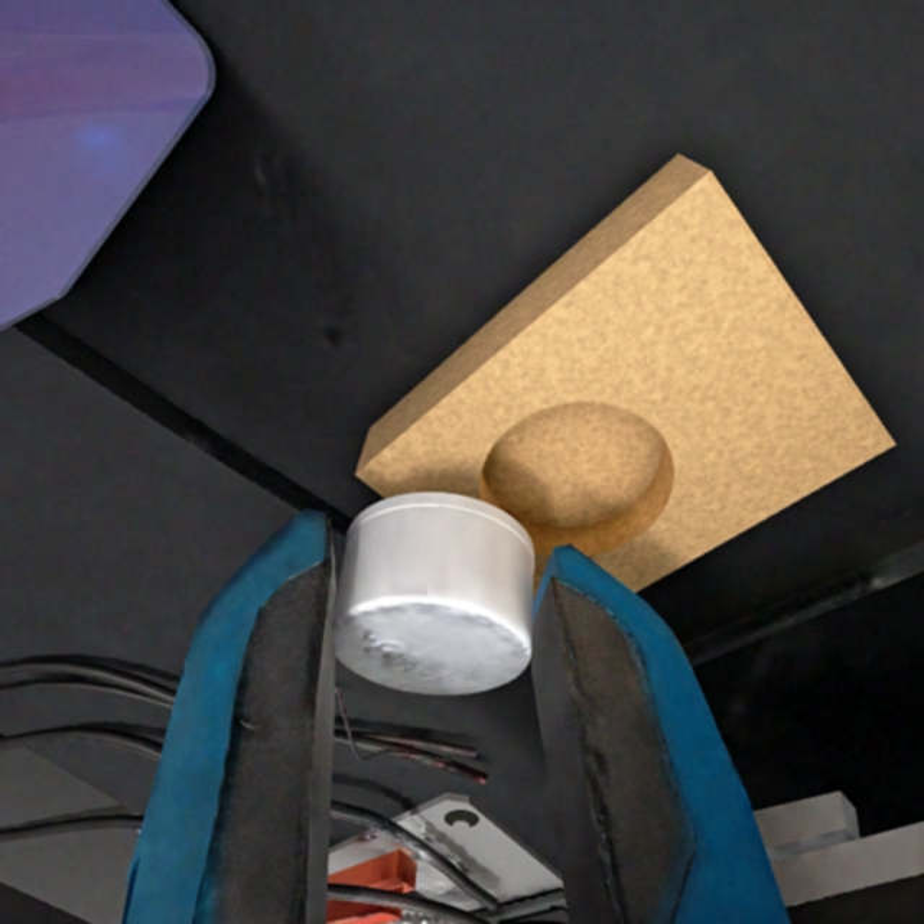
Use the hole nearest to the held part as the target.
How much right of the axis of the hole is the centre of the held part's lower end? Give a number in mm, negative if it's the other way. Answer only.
-30.6

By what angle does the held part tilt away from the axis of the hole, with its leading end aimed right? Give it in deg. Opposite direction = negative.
2.8

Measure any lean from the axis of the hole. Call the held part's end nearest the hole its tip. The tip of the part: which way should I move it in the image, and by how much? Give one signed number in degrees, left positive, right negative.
2.8°

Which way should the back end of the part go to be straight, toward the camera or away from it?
Toward the camera, by 12.2°.

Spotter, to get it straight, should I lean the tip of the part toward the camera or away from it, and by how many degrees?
Away from the camera, 12.2°

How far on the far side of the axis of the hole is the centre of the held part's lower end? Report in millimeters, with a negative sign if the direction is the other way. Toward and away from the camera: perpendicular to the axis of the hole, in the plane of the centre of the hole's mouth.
6.1

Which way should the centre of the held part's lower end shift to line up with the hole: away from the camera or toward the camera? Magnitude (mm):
Toward, 6.1 mm
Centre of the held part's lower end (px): x=439, y=553
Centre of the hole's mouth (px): x=575, y=486
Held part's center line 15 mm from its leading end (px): x=432, y=614
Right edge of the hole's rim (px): x=673, y=482
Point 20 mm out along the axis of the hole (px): x=587, y=545
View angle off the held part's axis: 54.9°
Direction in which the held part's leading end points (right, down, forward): [0.07, -0.72, 0.69]
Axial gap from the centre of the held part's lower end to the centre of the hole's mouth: 14.1 mm
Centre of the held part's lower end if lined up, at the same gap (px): x=583, y=526
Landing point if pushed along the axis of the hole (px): x=444, y=512
